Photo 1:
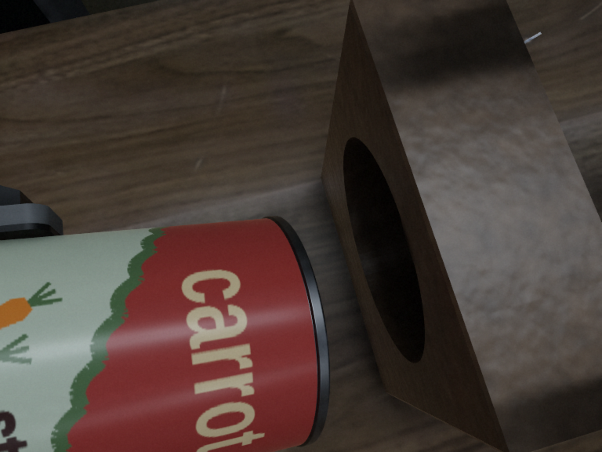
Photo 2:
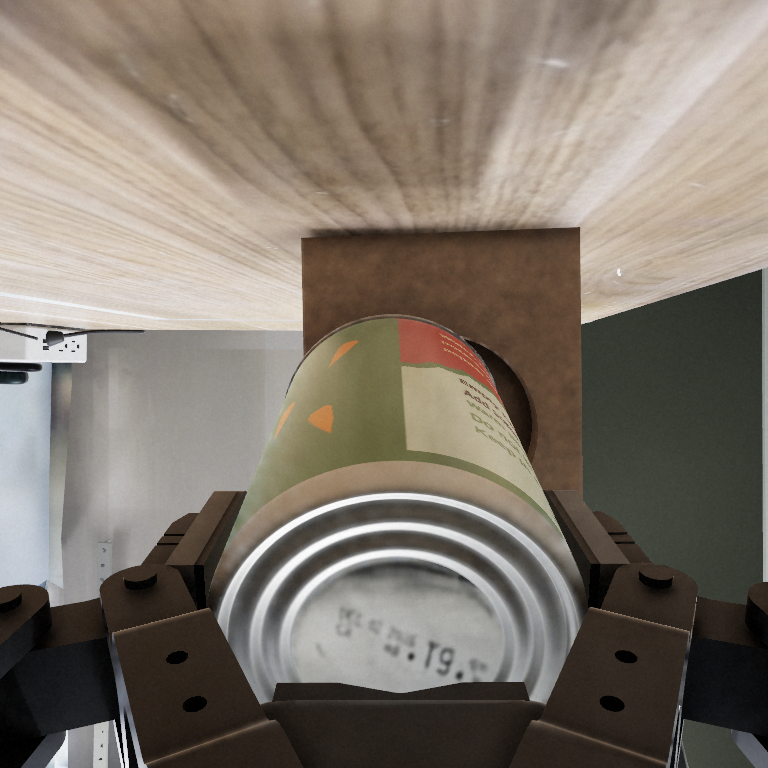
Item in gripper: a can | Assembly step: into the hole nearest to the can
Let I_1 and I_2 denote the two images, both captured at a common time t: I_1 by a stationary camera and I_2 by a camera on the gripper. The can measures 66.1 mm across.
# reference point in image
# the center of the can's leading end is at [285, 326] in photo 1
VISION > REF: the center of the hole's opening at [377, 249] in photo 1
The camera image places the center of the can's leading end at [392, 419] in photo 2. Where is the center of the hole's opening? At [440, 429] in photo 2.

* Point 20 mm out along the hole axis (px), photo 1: [312, 267]
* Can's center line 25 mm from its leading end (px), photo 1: [200, 340]
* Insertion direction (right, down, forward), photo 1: [0.96, -0.26, 0.08]
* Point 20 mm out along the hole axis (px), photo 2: [439, 435]
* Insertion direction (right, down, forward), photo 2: [0.11, -0.03, 0.99]
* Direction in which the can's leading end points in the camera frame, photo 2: [0.00, -0.33, 0.94]
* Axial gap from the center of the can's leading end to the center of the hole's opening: 32 mm
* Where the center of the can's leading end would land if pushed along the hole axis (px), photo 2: [400, 412]
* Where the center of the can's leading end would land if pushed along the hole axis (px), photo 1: [388, 297]

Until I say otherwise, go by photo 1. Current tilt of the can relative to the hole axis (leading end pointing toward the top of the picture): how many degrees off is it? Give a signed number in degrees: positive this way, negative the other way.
-7

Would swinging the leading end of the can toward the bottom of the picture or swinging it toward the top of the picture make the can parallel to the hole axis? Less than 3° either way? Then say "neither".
Up

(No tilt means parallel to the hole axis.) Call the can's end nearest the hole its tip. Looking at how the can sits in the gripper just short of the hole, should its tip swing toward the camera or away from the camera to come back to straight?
Its tip should swing 17° toward the camera.

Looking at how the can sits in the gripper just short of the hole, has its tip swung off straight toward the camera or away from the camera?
Its tip has swung 17° away from the camera.

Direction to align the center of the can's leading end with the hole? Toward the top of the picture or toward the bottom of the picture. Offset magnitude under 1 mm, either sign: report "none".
Up

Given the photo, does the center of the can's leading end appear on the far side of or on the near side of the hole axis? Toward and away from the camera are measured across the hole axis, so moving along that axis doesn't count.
Far side

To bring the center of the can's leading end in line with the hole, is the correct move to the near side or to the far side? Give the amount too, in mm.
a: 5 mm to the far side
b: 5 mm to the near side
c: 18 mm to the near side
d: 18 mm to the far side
b

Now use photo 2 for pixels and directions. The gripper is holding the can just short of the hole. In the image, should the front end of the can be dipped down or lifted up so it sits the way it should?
down

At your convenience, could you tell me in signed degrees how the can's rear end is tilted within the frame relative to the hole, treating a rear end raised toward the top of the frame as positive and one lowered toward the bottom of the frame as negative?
-18°
